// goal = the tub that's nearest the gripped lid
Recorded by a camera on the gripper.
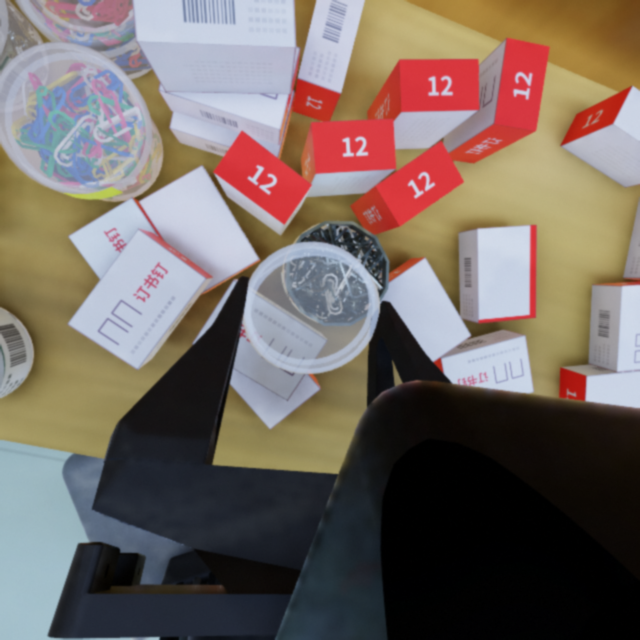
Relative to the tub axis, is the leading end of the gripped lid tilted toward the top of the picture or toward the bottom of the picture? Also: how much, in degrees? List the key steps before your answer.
Leading end at (310, 307)
10 mm back along its center line: (313, 317)
If it were straight, that would be at (313, 310)
The difference has a component of 7.0 px toward the bottom of the picture
At about 2.52 px/mm, that's 7.0 / 2.52 = 2.8 mm
Its back end leans asin(2.8 / 10) = 16° that way, so its leading end points toward the top of the picture
=> Up, 16°
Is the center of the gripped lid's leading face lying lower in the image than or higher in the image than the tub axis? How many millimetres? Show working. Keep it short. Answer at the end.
Leading end at (310, 307), tub at (338, 274)
Gap along the axis ≈ 15.6 mm
Pushed straight on, it lands at (307, 304)
Its miss has a component of 29.9 px toward the bottom of the picture
Scale that way ≈ 2.18 px/mm
Offset = 29.9 / 2.18 = 13.7 mm
=> Lower, 13.7 mm
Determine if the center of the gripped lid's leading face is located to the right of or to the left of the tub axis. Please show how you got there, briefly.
Leading end at (310, 307), tub at (338, 274)
Gap along the axis ≈ 15.6 mm
Pushed straight on, it lands at (307, 304)
Its miss has a component of 31.6 px to the left
Scale that way ≈ 2.15 px/mm
Offset = 31.6 / 2.15 = 14.7 mm
=> Left
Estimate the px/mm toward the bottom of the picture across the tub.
2.2
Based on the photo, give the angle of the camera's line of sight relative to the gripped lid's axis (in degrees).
23°
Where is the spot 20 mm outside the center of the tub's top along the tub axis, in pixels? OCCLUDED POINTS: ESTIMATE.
(347, 274)
